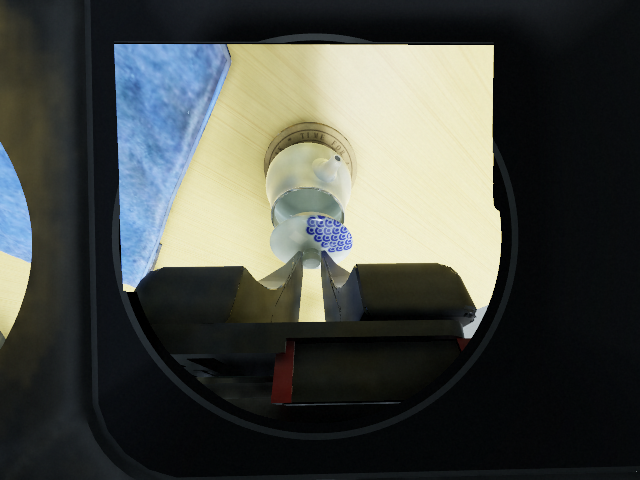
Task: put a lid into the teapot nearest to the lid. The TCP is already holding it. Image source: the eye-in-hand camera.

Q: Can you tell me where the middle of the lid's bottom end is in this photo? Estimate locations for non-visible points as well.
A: [311, 235]

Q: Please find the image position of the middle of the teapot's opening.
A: [308, 219]

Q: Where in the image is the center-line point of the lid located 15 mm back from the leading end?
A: [311, 249]

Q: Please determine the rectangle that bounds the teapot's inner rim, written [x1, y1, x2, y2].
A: [273, 189, 342, 243]

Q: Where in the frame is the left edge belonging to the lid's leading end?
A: [279, 234]

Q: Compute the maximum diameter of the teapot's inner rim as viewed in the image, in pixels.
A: 69 px

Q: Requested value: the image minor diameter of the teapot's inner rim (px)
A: 54 px

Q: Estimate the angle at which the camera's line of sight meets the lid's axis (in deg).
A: 48°

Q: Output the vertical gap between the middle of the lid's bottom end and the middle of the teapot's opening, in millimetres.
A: 15.4 mm

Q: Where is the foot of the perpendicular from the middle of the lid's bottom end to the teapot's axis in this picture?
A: [307, 231]

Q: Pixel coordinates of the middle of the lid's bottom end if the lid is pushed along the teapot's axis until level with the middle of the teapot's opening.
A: [311, 223]

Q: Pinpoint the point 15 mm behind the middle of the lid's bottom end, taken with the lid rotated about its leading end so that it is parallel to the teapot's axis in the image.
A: [311, 248]

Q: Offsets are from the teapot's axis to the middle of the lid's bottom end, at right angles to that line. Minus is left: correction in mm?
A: -3.2 mm

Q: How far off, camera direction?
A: 3.4 mm too far from the camera.

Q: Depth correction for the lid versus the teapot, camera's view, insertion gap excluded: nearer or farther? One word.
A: nearer

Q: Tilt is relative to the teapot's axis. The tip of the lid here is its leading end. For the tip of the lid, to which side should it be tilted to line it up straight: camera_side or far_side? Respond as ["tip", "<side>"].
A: ["tip", "far_side"]
